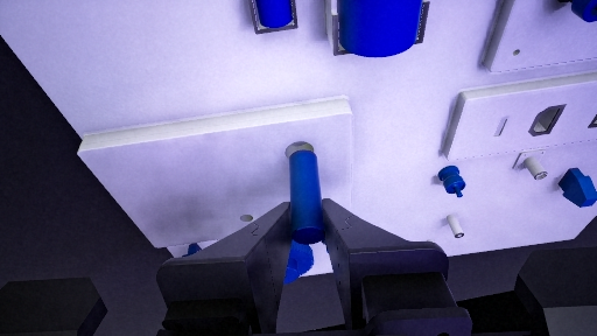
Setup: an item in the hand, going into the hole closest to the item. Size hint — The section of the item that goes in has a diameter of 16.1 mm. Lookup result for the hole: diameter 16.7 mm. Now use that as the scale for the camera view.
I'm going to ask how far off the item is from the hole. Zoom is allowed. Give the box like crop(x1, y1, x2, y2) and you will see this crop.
crop(230, 110, 390, 270)
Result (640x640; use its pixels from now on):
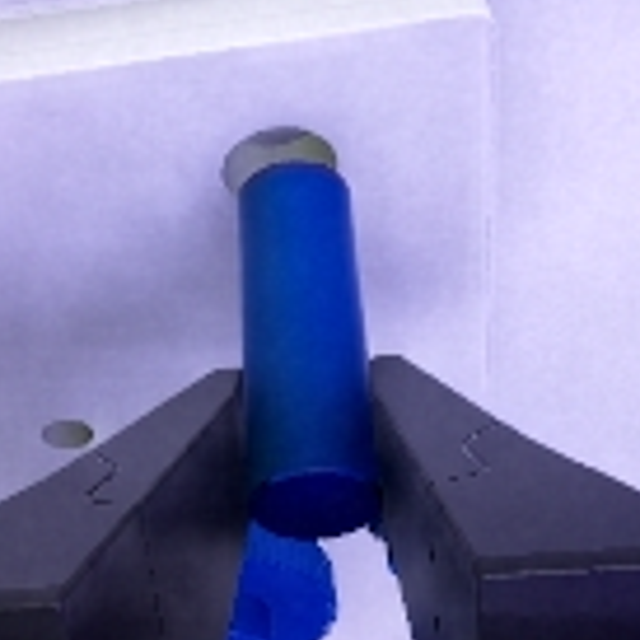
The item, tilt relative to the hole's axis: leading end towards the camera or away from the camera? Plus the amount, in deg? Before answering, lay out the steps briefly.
Leading end at (293, 198)
30 mm back along its center line: (305, 371)
If it were straight, that would be at (319, 370)
The difference has a component of 0.1 px away from the camera
At about 4.73 px/mm, that's 0.1 / 4.73 = 0.0 mm
Its rear end leans asin(0.0 / 30) = 0° that way
=> 0 deg
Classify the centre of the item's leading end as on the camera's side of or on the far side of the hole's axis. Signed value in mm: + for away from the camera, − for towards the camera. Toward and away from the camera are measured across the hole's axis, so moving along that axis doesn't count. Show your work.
Leading end at (293, 198), hole at (279, 170)
Gap along the axis ≈ 7.9 mm
Pushed straight in, it lands at (288, 158)
Its miss has a component of 10.5 px towards the camera
Scale that way ≈ 4.88 px/mm
Offset = 10.5 / 4.88 = 2.2 mm
=> -2.2
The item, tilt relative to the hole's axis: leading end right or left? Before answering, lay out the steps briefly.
Leading end at (293, 198)
30 mm back along its center line: (305, 371)
If it were straight, that would be at (319, 370)
The difference has a component of 13.5 px left
At about 7.96 px/mm, that's 13.5 / 7.96 = 1.7 mm
Its rear end leans asin(1.7 / 30) = 3° that way, so its leading end points right
=> Right
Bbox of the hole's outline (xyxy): [222, 128, 337, 210]
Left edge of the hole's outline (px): (222, 178)
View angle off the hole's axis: 45 deg
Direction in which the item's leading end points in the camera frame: [-0.04, -0.74, 0.67]
